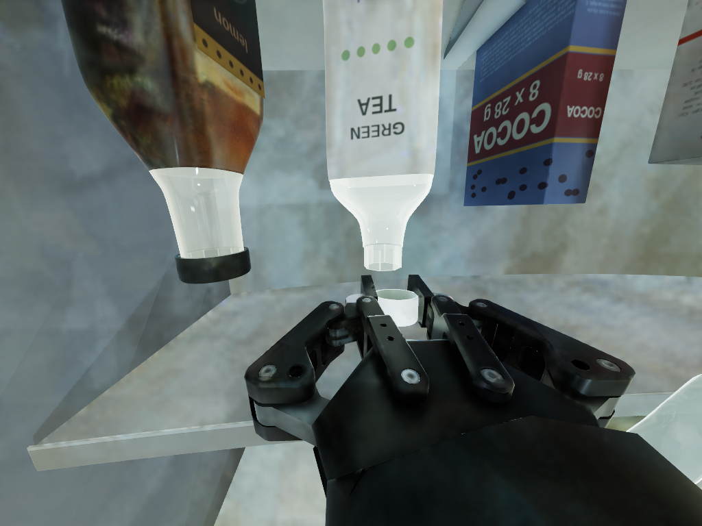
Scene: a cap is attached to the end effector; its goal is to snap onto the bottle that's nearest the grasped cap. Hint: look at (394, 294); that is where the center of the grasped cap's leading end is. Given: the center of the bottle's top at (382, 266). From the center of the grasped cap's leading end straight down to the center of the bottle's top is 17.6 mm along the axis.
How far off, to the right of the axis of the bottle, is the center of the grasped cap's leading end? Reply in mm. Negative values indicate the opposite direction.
9
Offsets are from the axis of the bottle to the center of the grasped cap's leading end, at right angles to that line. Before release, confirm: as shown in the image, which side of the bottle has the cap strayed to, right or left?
Right
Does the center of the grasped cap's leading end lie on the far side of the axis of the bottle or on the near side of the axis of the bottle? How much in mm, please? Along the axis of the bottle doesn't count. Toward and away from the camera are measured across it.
Can't tell exactly from this view: probably between 8 mm to the near side and 4 mm to the far side. I'd look again from closer, or from another side.
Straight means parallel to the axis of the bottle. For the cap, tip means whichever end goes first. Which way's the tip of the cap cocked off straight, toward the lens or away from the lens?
Away
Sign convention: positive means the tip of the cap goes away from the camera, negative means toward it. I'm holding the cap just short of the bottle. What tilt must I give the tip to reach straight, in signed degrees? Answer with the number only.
-7
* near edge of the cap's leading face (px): (395, 300)
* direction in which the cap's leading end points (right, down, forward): [-0.01, -0.99, -0.12]
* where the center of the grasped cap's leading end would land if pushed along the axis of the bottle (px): (395, 268)
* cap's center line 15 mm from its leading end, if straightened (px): (394, 314)
